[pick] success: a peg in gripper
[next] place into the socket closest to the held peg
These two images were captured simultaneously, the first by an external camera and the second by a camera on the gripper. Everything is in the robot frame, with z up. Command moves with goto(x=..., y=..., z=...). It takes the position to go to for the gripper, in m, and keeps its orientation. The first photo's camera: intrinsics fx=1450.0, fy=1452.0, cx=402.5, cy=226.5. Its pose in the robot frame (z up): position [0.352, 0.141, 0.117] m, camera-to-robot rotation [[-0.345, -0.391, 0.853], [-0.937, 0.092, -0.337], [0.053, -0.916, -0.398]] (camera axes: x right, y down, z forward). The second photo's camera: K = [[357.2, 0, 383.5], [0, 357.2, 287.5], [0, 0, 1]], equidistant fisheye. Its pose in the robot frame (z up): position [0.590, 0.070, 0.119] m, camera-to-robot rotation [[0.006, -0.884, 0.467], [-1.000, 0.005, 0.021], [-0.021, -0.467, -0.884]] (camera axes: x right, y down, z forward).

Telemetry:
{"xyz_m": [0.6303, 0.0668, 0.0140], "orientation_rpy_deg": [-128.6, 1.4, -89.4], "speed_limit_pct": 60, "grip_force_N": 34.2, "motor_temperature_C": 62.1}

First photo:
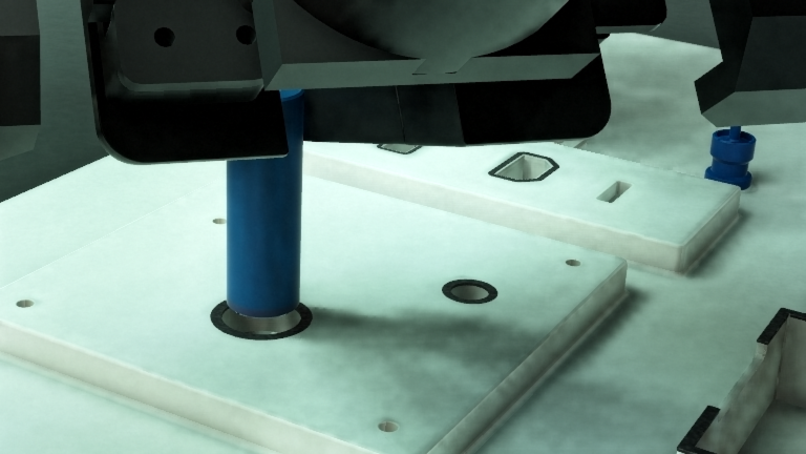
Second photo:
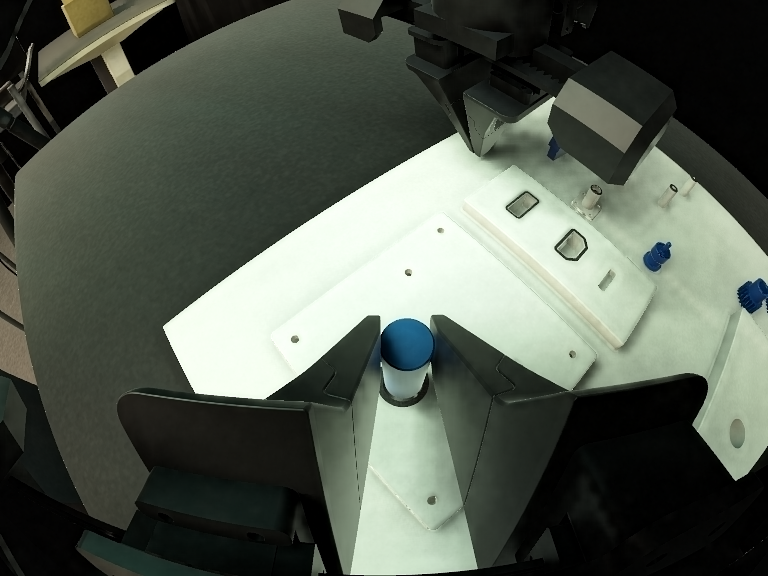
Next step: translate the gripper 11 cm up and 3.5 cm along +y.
goto(x=0.6303, y=0.1018, z=0.1240)
